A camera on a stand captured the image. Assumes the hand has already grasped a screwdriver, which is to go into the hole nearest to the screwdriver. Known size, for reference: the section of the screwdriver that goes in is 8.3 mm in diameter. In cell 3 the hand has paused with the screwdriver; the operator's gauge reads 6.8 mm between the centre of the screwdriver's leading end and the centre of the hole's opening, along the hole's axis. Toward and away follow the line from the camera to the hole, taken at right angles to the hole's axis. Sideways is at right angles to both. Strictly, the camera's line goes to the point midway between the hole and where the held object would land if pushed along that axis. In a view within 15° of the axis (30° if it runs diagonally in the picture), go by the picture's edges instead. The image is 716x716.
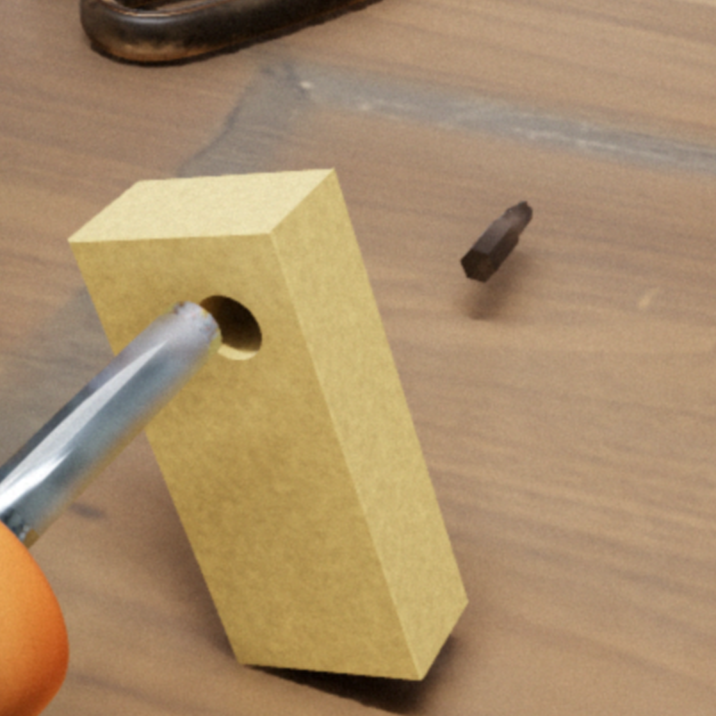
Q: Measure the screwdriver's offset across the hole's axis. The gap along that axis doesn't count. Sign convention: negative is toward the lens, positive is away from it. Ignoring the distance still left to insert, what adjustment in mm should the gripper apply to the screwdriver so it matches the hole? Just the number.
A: 2.5

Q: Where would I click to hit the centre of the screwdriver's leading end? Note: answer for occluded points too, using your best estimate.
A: (193,328)

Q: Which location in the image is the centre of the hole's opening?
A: (228,328)

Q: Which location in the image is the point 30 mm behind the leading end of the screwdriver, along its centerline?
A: (52,469)

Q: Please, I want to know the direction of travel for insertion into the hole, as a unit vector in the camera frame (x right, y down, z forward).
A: [0.37, -0.52, 0.77]

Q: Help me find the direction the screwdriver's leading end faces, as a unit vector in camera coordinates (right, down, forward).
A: [0.37, -0.52, 0.77]

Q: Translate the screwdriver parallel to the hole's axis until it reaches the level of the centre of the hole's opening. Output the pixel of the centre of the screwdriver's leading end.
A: (220,301)

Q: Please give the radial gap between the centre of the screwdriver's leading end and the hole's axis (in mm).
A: 4.0 mm
